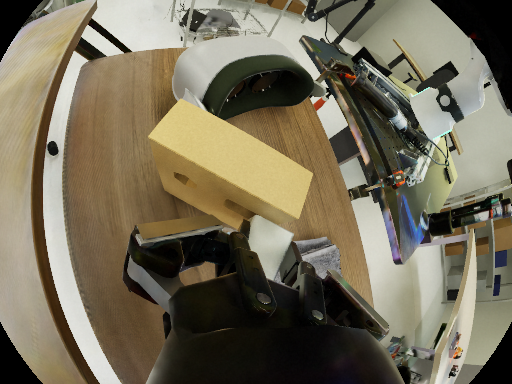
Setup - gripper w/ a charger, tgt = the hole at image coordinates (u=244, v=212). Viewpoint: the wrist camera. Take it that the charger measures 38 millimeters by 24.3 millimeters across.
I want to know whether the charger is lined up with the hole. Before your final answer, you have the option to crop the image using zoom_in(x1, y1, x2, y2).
zoom_in(180, 130, 370, 320)
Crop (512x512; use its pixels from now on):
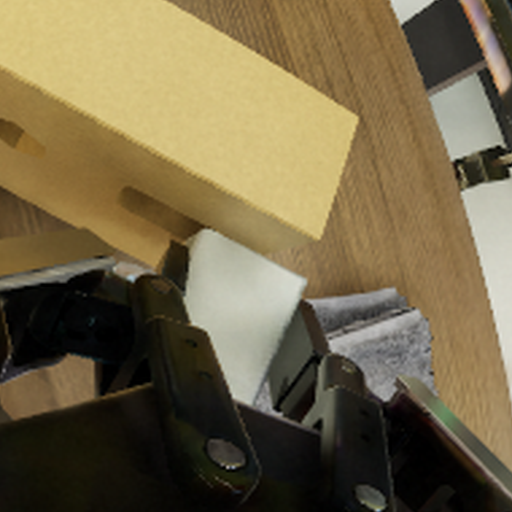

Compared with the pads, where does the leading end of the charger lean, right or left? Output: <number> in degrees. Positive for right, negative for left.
-0.6

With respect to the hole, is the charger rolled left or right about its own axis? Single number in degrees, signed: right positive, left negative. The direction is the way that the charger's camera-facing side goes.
0.4

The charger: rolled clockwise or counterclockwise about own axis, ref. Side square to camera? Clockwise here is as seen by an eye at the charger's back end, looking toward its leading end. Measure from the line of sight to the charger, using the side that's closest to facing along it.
clockwise

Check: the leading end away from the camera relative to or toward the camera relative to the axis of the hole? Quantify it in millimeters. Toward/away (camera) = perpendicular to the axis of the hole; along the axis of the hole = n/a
Unclear from this view: probably between 1.0 mm toward and 12.0 mm away. I'd look again from closer, or from another side.

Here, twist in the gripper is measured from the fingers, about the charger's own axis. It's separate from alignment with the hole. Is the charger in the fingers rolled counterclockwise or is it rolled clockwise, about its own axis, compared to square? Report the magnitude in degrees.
7.2° clockwise

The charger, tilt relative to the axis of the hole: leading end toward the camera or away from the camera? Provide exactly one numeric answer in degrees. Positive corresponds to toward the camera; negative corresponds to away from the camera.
1.1

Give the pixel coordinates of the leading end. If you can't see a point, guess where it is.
(246, 255)

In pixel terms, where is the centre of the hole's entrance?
(173, 222)

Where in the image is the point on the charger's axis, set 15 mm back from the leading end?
(229, 298)

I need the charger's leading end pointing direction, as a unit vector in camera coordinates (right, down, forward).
[0.39, -0.84, 0.37]

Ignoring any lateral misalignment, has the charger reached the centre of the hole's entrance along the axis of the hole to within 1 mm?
yes

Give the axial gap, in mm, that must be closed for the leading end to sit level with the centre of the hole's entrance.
0.2 mm

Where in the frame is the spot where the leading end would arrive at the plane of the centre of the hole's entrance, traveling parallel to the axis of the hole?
(247, 255)
